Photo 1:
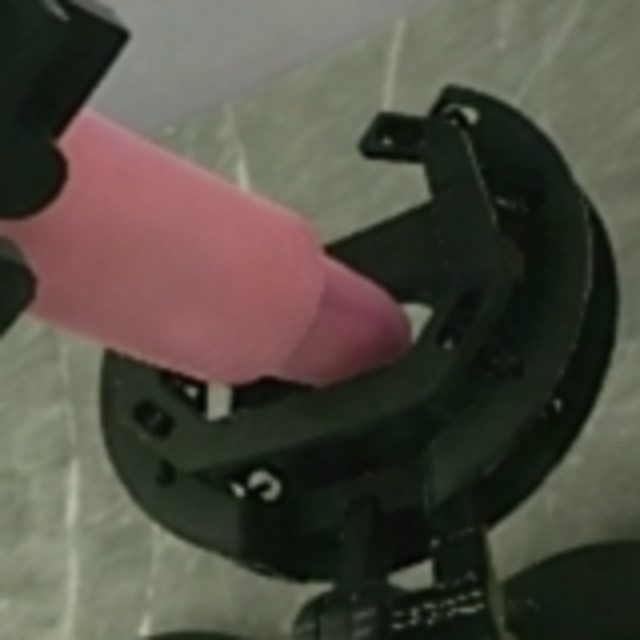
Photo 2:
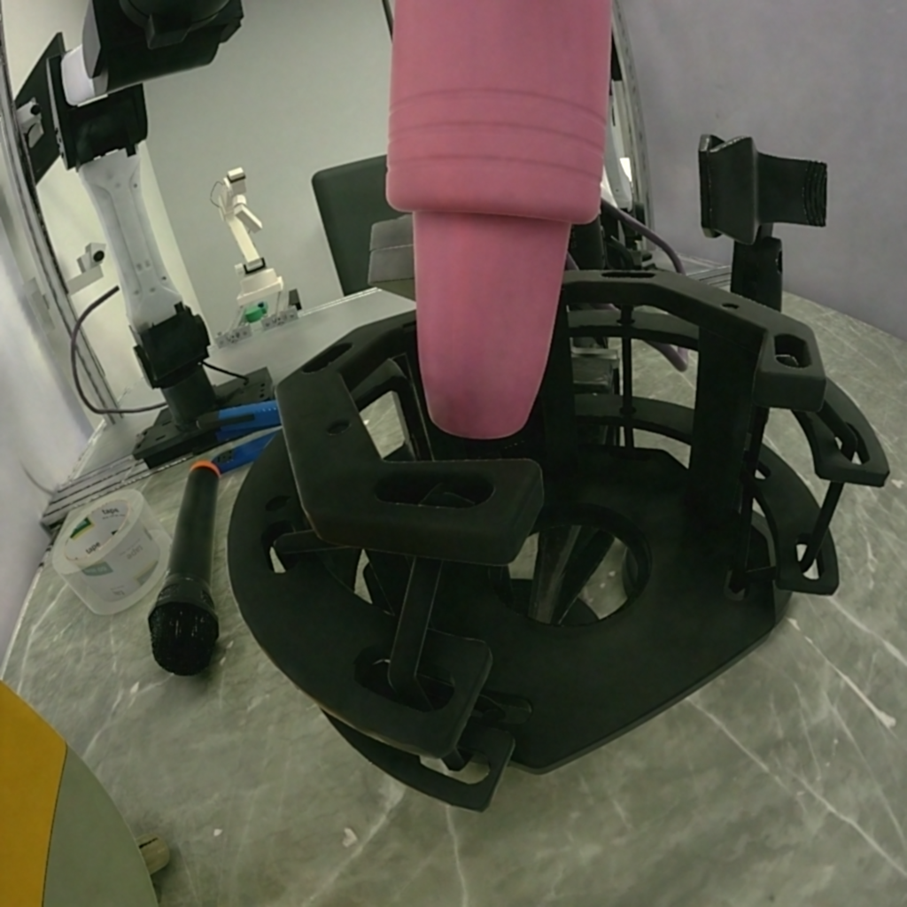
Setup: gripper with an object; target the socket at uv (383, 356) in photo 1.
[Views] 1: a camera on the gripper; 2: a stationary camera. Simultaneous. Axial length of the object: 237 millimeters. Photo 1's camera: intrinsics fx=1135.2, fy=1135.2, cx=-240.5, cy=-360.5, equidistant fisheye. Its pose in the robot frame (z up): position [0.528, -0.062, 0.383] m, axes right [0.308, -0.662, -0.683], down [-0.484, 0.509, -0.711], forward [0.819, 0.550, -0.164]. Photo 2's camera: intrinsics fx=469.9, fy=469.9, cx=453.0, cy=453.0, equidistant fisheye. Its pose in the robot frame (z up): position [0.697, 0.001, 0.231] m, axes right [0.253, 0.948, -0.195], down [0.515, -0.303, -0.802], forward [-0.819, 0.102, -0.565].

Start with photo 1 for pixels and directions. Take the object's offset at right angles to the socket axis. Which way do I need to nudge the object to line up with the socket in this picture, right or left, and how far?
Left, 1.0 mm
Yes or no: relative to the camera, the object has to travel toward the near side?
No
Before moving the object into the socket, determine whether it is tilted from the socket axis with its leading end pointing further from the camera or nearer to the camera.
nearer
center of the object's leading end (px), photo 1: (380, 346)
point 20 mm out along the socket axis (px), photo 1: (347, 322)
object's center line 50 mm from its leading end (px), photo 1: (196, 275)
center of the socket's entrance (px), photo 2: (568, 555)
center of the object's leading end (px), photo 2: (477, 420)
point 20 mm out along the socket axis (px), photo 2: (564, 475)
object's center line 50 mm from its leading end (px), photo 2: (497, 118)
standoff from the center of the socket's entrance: 27.9 mm
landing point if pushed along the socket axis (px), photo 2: (499, 534)
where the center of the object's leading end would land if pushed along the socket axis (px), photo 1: (429, 393)
